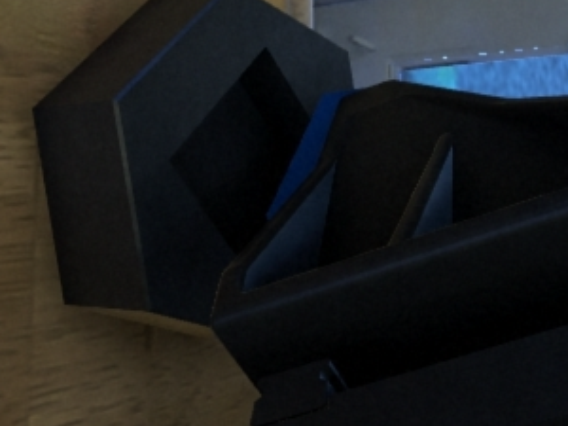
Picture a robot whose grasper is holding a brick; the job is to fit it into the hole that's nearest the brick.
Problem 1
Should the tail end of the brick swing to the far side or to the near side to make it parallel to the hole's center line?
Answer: near side

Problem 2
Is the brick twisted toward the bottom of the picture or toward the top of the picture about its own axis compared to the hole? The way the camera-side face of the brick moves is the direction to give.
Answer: down

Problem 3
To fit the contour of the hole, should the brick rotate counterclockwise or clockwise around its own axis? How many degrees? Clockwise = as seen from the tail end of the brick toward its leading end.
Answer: clockwise, 5°

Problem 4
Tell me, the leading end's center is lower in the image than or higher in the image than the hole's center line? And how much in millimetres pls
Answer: lower, 9 mm

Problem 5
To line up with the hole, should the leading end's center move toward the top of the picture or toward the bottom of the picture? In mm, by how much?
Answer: up, 9 mm

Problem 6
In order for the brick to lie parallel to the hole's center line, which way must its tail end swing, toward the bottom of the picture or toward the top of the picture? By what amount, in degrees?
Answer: down, 4°

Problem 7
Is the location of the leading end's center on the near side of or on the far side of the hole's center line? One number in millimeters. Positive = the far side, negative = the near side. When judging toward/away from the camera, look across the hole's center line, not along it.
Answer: -1

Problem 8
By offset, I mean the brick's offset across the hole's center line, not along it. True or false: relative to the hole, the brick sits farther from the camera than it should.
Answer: False

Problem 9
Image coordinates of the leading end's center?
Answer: [332, 205]

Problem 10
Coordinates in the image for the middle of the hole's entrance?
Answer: [262, 164]

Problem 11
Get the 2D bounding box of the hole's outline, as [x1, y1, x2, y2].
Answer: [167, 46, 341, 288]

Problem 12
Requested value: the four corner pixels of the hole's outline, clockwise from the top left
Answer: [266, 46], [341, 169], [259, 288], [167, 158]

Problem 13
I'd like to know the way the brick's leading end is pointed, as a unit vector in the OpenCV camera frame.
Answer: [-0.88, 0.15, 0.44]

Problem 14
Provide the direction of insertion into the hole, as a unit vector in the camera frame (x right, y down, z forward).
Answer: [-0.81, 0.11, 0.57]

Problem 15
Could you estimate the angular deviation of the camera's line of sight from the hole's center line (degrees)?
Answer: 45°

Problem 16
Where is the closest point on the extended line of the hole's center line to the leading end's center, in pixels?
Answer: [336, 161]

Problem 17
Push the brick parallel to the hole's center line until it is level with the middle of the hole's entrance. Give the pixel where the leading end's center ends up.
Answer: [258, 206]
